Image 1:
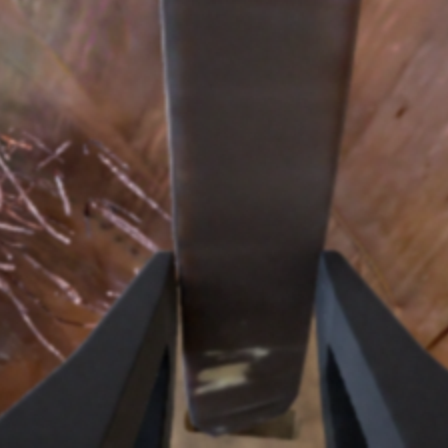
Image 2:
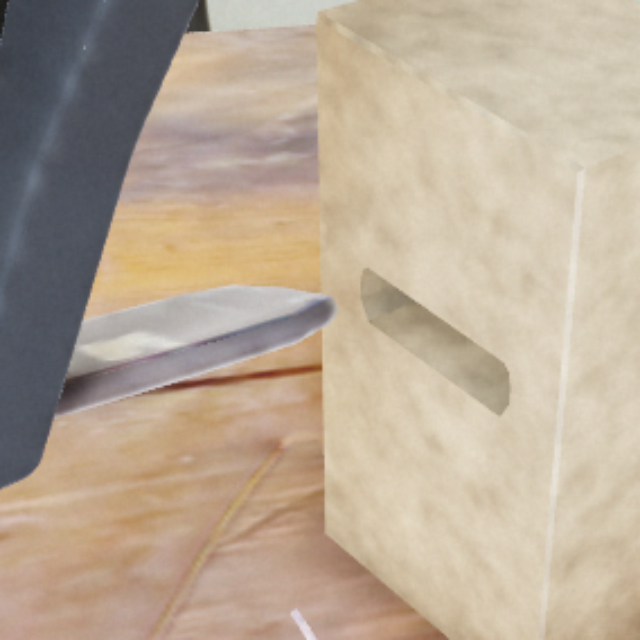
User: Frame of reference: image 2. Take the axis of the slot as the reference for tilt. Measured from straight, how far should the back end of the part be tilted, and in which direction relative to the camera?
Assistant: 4.0°, away from the camera
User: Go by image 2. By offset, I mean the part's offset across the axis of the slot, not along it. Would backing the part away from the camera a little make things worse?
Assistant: No
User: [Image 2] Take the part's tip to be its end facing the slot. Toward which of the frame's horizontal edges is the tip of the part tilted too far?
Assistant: Toward the bottom edge
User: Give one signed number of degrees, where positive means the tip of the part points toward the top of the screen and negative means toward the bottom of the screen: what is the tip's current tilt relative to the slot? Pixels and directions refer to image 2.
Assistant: -4.8
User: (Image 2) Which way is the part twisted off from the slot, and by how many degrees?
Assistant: Counterclockwise, 21.1°
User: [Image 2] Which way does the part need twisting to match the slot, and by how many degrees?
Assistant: Clockwise, 21.1°
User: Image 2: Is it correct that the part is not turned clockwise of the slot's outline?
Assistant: Yes
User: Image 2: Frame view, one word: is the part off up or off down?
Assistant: up
